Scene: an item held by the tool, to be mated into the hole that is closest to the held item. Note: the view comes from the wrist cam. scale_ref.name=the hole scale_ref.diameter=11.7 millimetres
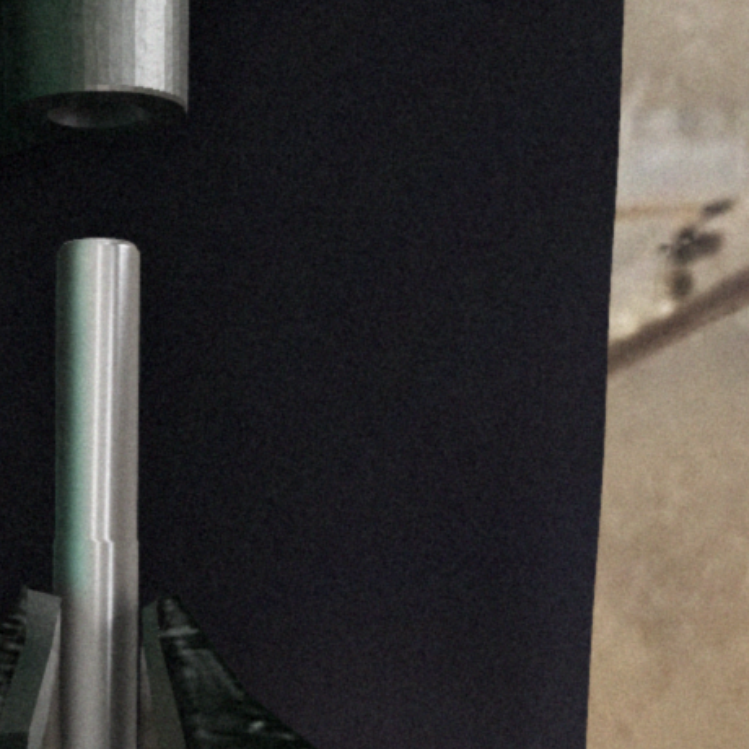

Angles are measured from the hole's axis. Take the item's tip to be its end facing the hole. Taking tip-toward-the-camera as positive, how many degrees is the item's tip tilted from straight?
-4 degrees
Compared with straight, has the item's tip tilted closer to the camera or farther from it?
Farther from the camera.
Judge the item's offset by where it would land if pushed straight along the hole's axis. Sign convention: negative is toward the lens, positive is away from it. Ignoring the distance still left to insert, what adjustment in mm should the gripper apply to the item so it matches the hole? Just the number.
4
